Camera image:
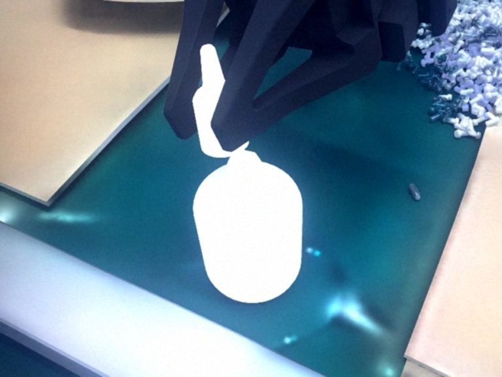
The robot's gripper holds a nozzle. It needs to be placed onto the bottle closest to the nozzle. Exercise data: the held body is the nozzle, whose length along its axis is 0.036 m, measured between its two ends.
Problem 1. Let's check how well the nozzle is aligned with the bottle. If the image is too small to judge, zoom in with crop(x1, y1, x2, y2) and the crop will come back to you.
crop(80, 0, 350, 270)
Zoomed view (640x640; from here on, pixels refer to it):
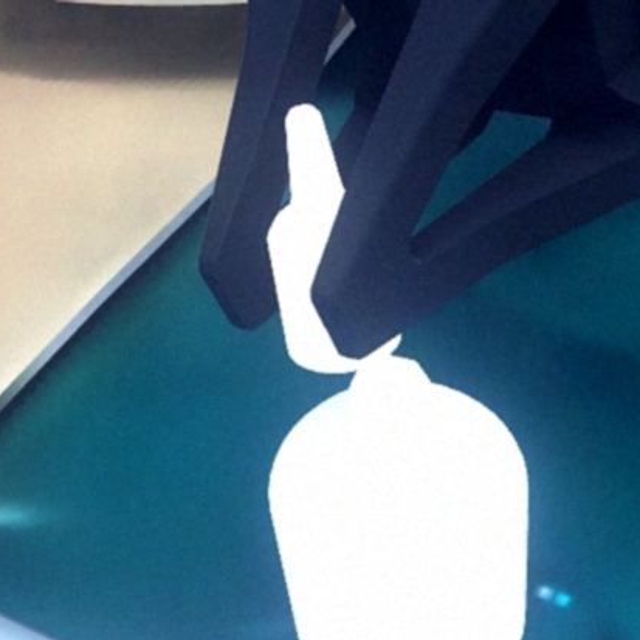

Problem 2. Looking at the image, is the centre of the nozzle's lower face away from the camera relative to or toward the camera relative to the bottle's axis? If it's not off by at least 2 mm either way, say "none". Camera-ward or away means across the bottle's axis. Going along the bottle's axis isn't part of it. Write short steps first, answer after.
Bottom at [344, 339], bottle at [389, 385]
Gap along the axis ≈ 18.3 mm
Pushed straight on, it lands at [353, 416]
Its miss has a component of 27.7 px toward the camera
Scale that way ≈ 4.82 px/mm
Offset = 27.7 / 4.82 = 5.7 mm
So: toward

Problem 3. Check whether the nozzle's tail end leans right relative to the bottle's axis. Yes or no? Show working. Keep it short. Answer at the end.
Bottom at [344, 339]
30 mm back along its center line: [312, 155]
If it were straight, that would be at [326, 185]
The difference has a component of 12.3 px left
At about 7.54 px/mm, that's 12.3 / 7.54 = 1.6 mm
Its tail end leans asin(1.6 / 30) = 3° that way, so its bottom points right
So: no

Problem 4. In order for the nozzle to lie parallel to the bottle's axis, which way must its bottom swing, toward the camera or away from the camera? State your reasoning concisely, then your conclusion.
Bottom at [344, 339]
30 mm back along its center line: [312, 155]
If it were straight, that would be at [326, 185]
The difference has a component of 36.3 px away from the camera
At about 5.02 px/mm, that's 36.3 / 5.02 = 7.2 mm
Its tail end leans asin(7.2 / 30) = 14° that way, so its bottom points toward the camera
So: away
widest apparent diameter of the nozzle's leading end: 116 px
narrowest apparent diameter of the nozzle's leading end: 64 px
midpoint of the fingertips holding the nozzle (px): [276, 315]
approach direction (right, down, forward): [0.04, 0.61, 0.79]
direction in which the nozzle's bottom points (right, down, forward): [0.12, 0.78, 0.62]
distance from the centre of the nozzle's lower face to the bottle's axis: 8.5 mm
